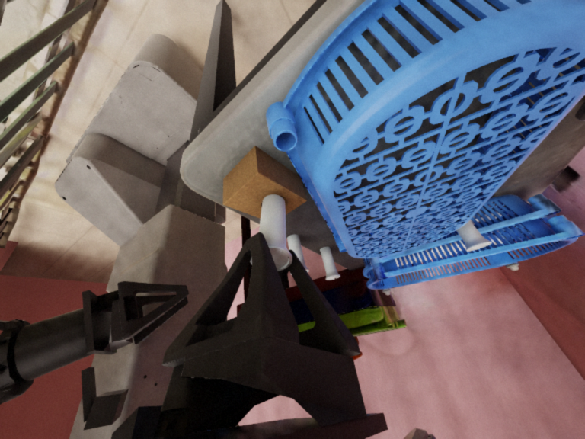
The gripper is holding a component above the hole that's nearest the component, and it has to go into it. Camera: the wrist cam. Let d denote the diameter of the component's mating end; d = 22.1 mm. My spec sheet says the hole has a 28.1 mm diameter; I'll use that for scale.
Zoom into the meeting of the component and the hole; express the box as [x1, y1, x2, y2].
[220, 160, 350, 290]
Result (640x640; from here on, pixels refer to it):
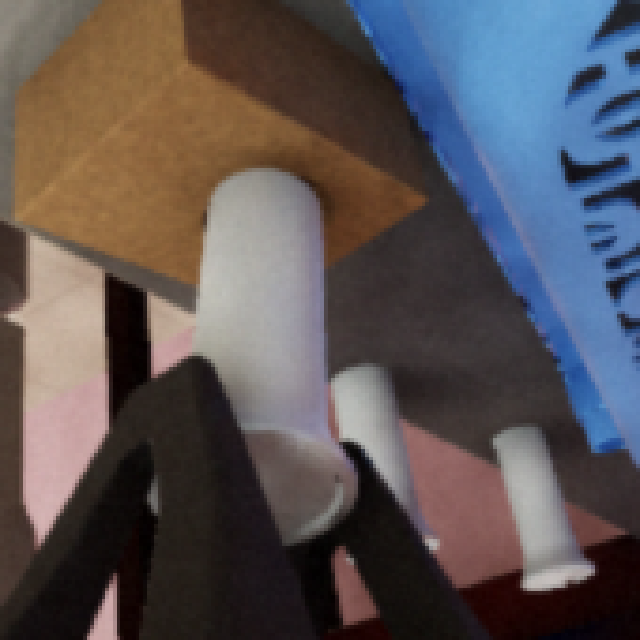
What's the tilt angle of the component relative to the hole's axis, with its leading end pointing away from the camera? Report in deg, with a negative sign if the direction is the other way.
+15
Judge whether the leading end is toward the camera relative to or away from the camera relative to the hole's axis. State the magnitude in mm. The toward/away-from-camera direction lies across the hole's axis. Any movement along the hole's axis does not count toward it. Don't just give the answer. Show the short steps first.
Leading end at [265, 212], hole at [270, 218]
Gap along the axis ≈ 4.7 mm
Pushed straight in, it lands at [262, 193]
Its miss has a component of 25.5 px toward the camera
Scale that way ≈ 2.95 px/mm
Offset = 25.5 / 2.95 = 8.6 mm
So: toward, 8.6 mm
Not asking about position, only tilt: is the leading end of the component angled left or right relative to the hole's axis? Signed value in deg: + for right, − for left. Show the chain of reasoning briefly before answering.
Leading end at [265, 212]
50 mm back along its center line: [255, 410]
If it were straight, that would be at [300, 445]
The difference has a component of 37.5 px left
At about 6.11 px/mm, that's 37.5 / 6.11 = 6.1 mm
Its tail end leans asin(6.1 / 50) = 7° that way, so its leading end points right
So: +7
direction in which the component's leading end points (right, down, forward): [-0.04, -0.70, 0.72]
